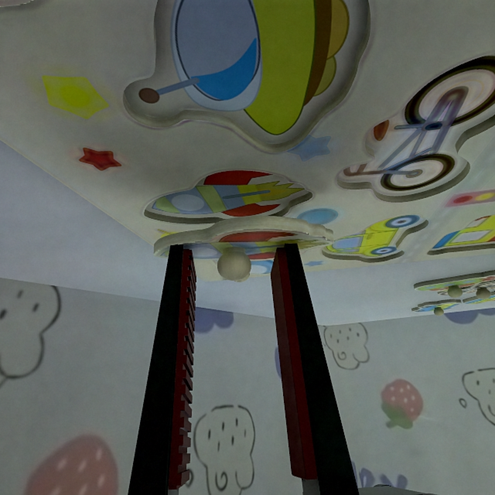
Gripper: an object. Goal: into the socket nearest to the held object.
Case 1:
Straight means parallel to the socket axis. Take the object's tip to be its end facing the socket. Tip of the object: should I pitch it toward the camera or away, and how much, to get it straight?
Away, 5°
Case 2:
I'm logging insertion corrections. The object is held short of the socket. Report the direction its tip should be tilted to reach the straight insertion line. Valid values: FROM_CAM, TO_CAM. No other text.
FROM_CAM
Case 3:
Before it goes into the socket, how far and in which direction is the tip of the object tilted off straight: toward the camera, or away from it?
5° toward the camera
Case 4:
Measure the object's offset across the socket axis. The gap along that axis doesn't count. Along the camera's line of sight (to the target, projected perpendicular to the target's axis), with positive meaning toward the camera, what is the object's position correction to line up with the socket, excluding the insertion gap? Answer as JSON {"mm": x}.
{"mm": -4.1}
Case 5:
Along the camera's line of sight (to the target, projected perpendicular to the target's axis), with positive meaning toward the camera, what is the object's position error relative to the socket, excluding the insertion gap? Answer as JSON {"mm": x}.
{"mm": 4.1}
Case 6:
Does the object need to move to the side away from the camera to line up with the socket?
Yes
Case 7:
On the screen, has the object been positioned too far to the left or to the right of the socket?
It has been positioned too far to the right.
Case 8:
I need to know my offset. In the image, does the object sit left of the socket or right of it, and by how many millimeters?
Right of it, 5.5 mm
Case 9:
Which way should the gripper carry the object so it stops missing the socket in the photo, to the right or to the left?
It should carry it to the left.
